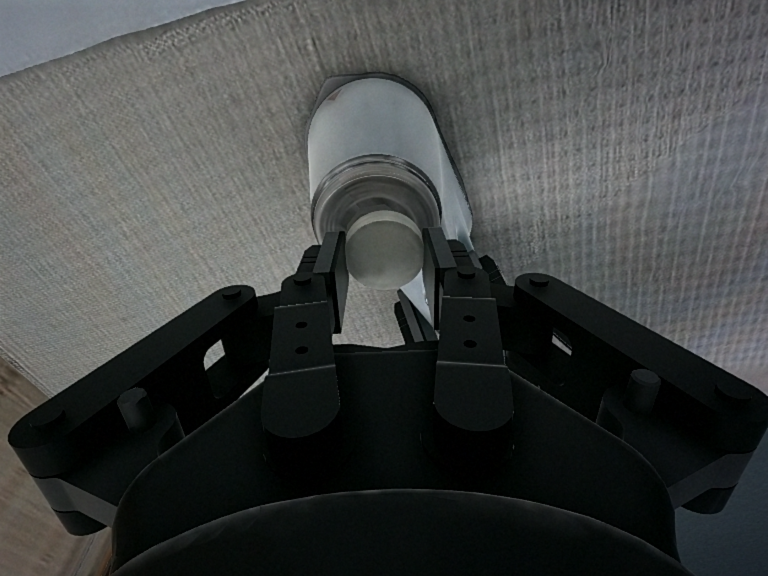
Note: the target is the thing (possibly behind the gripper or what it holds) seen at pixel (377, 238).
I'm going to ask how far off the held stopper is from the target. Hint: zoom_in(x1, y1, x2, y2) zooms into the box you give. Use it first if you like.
zoom_in(300, 170, 450, 320)
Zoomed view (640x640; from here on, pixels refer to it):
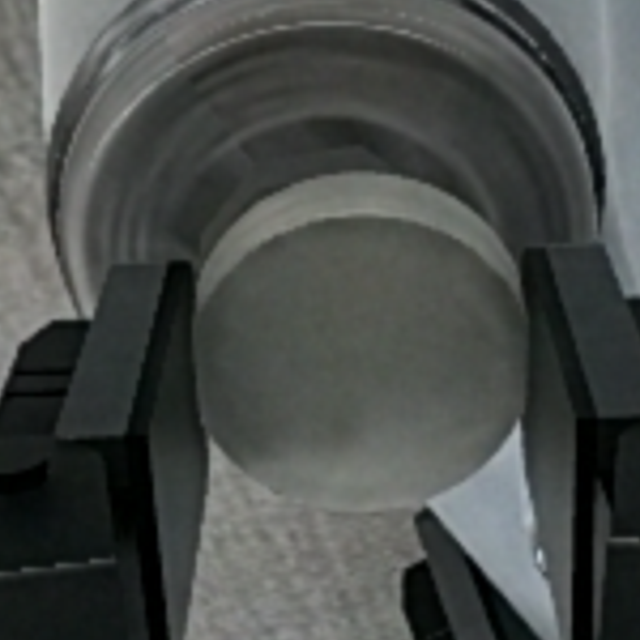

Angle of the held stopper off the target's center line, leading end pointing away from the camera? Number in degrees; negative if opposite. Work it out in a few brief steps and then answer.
If it were straight, the held stopper would be seen about 32° from end-on
It's seen about 29° from end-on
Its tail end leans 32 - 29 = 3° closer to the camera, so its leading end points farther from the camera
Answer: +3
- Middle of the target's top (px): (329, 291)
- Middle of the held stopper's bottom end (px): (359, 327)
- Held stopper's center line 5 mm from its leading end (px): (360, 354)
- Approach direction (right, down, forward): [-0.03, -0.61, 0.79]
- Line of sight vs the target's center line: 31°
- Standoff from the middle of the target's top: 7.2 mm
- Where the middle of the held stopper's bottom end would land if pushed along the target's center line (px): (357, 286)
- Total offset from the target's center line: 2.7 mm
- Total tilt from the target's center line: 3°
